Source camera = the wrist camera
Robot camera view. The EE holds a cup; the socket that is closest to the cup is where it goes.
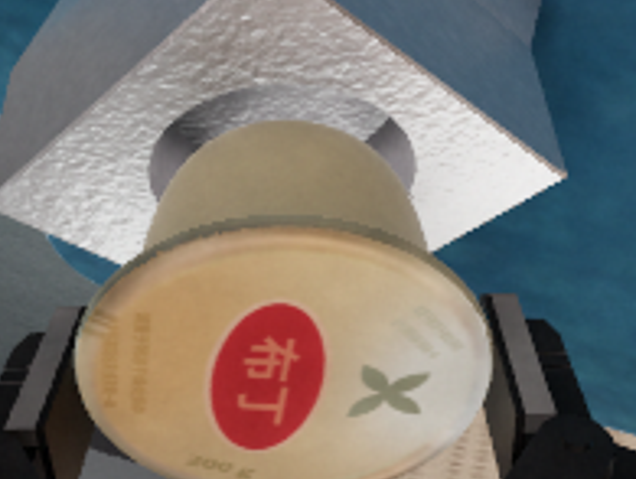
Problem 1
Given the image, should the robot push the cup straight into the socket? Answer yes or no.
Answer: No. Swing the cup's back end 14 degrees away from the camera, pivoting on its leading end. Then push it straight in.
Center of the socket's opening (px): [283, 178]
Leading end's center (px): [286, 213]
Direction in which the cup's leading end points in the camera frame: [-0.03, -0.61, 0.79]
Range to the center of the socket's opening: 21.5 cm
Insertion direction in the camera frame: [-0.06, -0.78, 0.62]
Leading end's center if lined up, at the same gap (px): [284, 212]
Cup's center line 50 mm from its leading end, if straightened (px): [294, 418]
